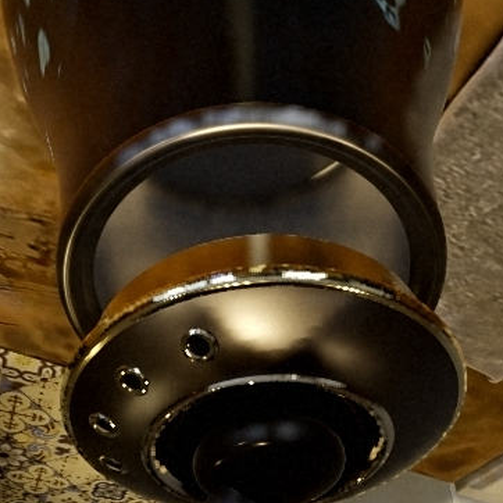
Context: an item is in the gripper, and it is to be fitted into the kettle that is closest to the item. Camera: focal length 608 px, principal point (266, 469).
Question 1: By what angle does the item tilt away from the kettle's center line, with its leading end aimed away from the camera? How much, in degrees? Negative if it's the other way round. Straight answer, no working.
-1
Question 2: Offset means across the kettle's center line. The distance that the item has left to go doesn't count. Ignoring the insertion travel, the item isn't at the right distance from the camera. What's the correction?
Move it farther from the camera.
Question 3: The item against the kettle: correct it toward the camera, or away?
away
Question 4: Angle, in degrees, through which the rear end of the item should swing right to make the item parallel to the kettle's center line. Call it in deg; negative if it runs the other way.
-1
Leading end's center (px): (261, 368)
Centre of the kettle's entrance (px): (254, 307)
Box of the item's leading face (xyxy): [92, 231, 426, 454]
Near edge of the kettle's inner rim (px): (242, 136)
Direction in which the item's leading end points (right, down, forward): [-0.07, -0.86, 0.50]
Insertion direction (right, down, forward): [-0.06, -0.86, 0.51]
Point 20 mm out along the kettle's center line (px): (259, 372)
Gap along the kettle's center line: 23.4 mm
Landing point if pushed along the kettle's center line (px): (255, 291)
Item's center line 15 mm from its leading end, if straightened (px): (265, 426)
